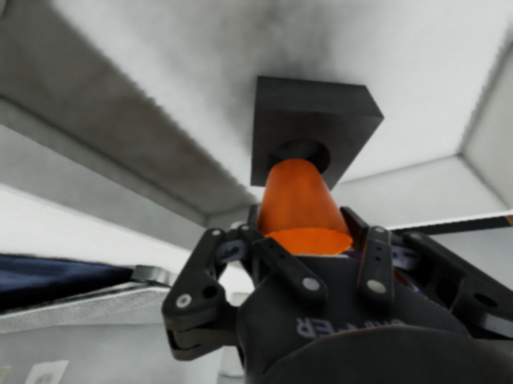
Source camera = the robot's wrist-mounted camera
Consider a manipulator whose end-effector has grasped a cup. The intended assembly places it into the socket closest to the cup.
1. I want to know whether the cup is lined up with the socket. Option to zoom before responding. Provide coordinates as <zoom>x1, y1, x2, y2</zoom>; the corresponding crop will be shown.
<zoom>210, 110, 410, 310</zoom>
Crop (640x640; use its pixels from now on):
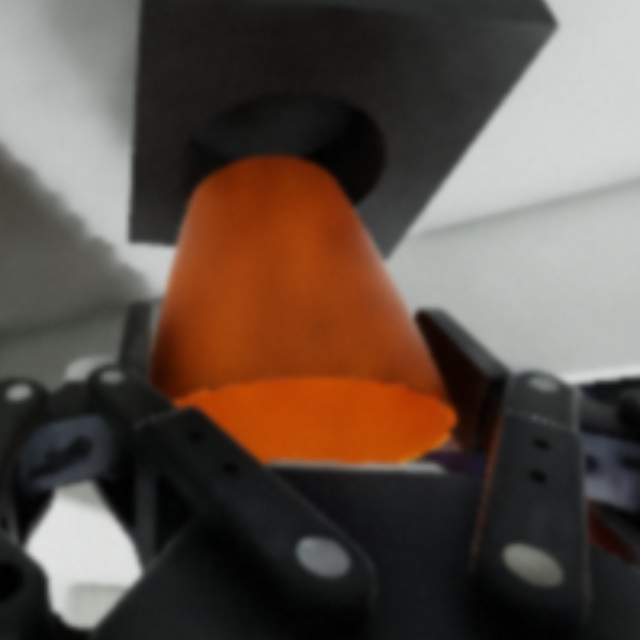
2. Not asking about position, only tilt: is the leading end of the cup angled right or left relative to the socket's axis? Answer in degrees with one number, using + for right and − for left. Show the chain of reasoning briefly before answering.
Leading end at [263, 208]
50 mm back along its center line: [279, 339]
If it were straight, that would be at [273, 341]
The difference has a component of 5.8 px right
At about 3.54 px/mm, that's 5.8 / 3.54 = 1.6 mm
Its rear end leans asin(1.6 / 50) = 2° that way, so its leading end points left
Answer: -2
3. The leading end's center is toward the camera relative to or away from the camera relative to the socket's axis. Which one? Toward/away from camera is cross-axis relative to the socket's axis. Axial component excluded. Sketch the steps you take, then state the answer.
Leading end at [263, 208], socket at [279, 173]
Gap along the axis ≈ 18.6 mm
Pushed straight in, it lands at [259, 168]
Its miss has a component of 7.2 px toward the camera
Scale that way ≈ 1.9 px/mm
Offset = 7.2 / 1.9 = 3.8 mm
Answer: Toward
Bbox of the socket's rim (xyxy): [178, 92, 386, 233]
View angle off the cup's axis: 49 degrees
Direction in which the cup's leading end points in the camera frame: [0.03, -0.81, 0.58]
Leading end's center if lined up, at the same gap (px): [283, 213]
